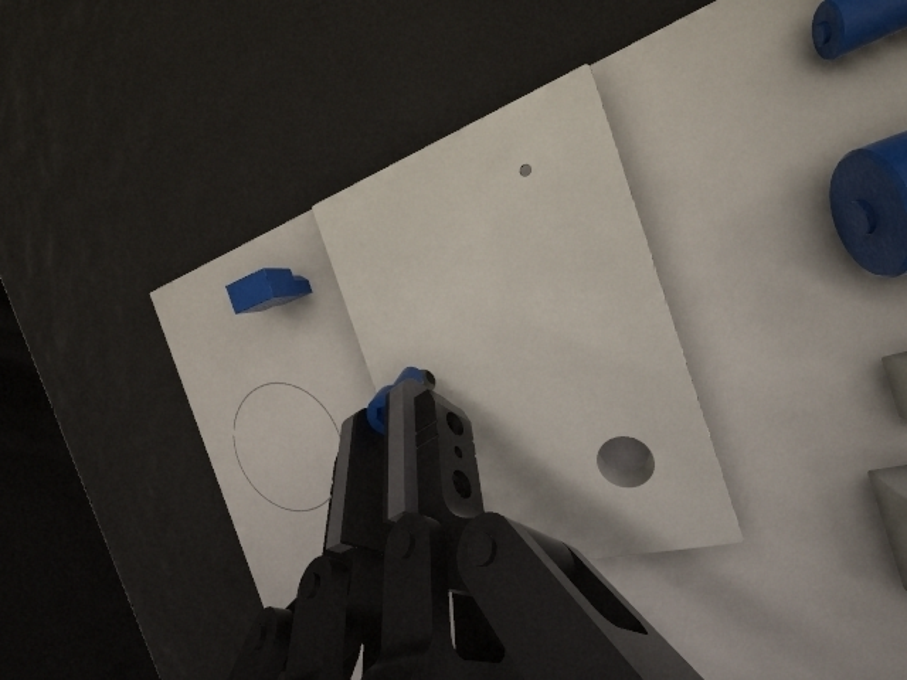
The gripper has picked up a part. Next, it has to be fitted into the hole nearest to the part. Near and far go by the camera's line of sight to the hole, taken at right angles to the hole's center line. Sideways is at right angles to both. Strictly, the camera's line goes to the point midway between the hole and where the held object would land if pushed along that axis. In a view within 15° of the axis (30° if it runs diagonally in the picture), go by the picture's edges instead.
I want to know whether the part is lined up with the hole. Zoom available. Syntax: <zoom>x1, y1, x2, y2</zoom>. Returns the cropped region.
<zoom>370, 290, 520, 440</zoom>
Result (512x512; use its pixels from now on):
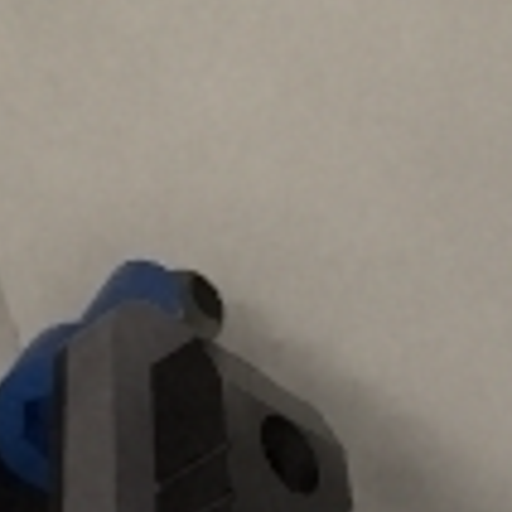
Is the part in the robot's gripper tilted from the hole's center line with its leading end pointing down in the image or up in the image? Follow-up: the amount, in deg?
Can't tell exactly from this view: somewhere between 35 degrees up and 0 degrees. A closer look or another angle would help.
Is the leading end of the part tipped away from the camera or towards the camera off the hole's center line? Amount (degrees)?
Hard to tell from this view: somewhere between 20 degrees towards and 14 degrees away. A closer look or another angle would help.
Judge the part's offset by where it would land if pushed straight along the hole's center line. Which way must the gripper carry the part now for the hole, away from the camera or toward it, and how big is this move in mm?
Away from the camera, 4 mm.
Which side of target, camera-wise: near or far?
Near.
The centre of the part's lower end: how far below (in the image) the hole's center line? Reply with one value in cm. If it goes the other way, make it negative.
-0.3
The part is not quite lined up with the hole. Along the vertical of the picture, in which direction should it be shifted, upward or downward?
Downward
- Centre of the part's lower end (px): (145, 294)
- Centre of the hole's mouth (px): (183, 311)
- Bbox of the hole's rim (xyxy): [145, 271, 222, 351]
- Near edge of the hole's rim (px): (216, 293)
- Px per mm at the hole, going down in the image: 9.4
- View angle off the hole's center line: 27 degrees
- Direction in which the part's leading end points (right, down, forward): [0.17, -0.33, 0.93]
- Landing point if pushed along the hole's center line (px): (194, 268)
